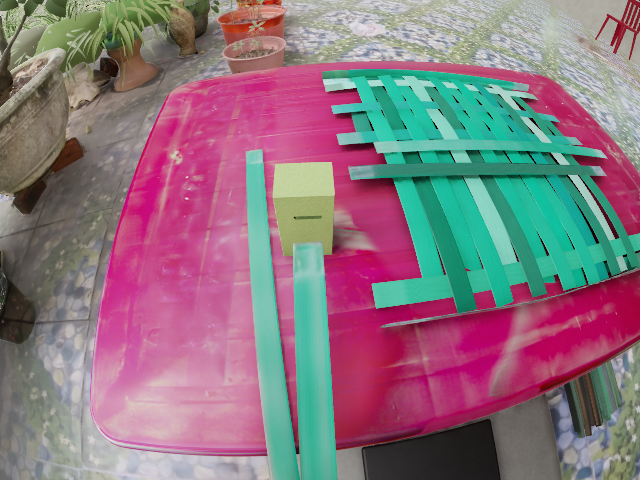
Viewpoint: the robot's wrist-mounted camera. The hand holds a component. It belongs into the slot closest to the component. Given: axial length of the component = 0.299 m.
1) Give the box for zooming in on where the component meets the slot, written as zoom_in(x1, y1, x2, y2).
zoom_in(200, 190, 390, 380)
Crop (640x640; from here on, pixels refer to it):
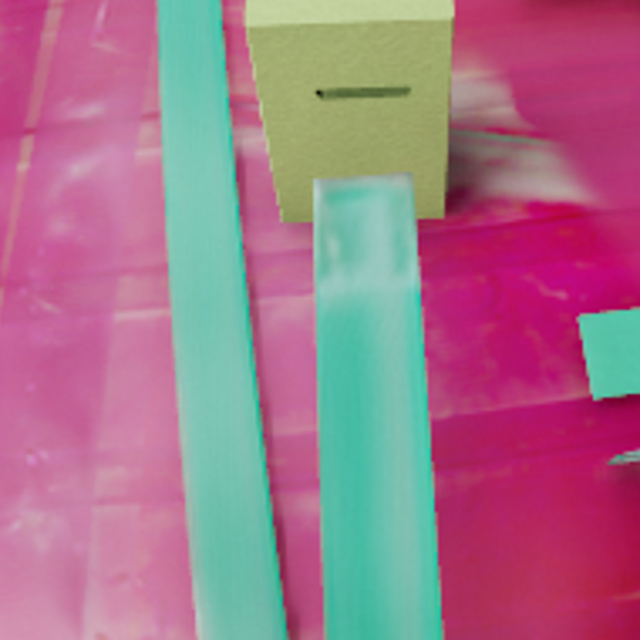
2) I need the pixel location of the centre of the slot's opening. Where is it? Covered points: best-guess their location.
(364, 93)
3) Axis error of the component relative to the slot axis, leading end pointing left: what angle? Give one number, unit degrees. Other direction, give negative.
1
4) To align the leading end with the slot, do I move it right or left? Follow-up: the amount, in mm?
0.5 mm right
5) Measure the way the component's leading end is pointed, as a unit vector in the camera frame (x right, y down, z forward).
[-0.05, -0.86, 0.51]
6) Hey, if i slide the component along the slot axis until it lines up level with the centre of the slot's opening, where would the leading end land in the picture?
(361, 69)
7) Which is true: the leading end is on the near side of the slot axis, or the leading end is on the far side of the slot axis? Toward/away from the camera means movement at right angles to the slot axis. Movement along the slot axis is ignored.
near side
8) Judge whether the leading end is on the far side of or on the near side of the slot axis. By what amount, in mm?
6.5 mm to the near side
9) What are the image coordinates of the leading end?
(362, 174)
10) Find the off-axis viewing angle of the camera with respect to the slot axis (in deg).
51
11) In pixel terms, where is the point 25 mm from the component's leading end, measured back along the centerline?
(368, 323)
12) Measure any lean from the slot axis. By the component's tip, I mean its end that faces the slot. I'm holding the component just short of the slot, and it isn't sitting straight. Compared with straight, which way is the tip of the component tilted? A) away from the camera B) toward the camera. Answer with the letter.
B
